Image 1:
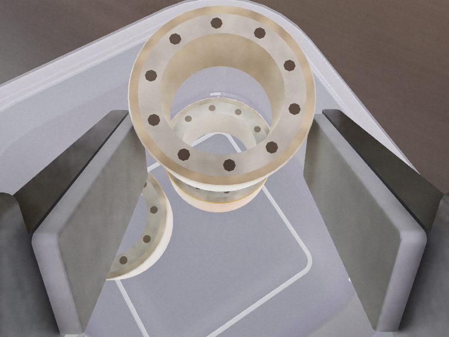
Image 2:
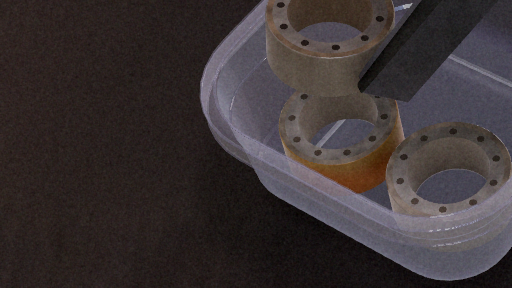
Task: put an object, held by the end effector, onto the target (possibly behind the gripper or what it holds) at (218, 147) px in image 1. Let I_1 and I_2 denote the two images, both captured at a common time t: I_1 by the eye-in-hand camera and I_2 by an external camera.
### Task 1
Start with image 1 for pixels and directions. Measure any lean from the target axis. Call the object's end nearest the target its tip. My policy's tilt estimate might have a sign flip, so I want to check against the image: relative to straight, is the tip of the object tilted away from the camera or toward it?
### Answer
The tip is tilted away from the camera.
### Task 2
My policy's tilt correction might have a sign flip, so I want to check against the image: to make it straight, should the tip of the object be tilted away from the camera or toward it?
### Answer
The tip should be tilted toward the camera.
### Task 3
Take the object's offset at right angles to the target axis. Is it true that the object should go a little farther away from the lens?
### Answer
Yes
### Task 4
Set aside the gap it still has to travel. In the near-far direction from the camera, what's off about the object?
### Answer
It's too near the camera.
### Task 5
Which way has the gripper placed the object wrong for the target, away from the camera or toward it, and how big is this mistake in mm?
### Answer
Toward the camera, 3 mm.
